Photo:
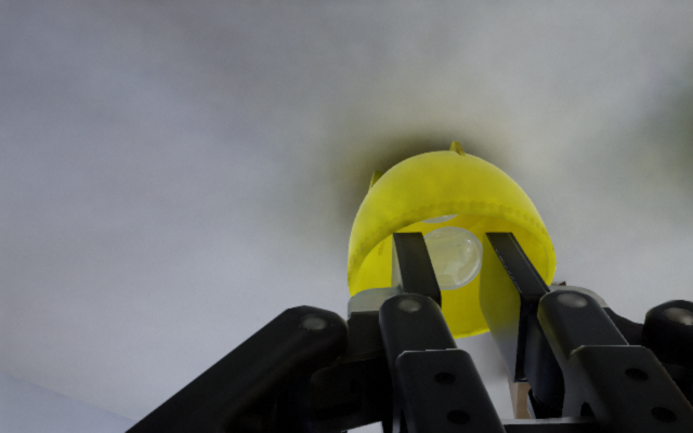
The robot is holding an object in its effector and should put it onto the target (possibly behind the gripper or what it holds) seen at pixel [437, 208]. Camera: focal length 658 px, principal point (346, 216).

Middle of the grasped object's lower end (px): (445, 252)
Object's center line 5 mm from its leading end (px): (448, 265)
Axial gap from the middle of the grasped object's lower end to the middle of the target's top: 25.5 mm
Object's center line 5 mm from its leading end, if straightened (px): (448, 267)
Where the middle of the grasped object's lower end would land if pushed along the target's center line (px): (433, 187)

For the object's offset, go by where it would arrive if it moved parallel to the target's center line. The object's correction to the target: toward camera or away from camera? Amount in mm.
Away from camera, 9.0 mm.

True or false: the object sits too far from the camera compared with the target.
False

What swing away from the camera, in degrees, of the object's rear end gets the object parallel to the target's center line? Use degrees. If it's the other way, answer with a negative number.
8
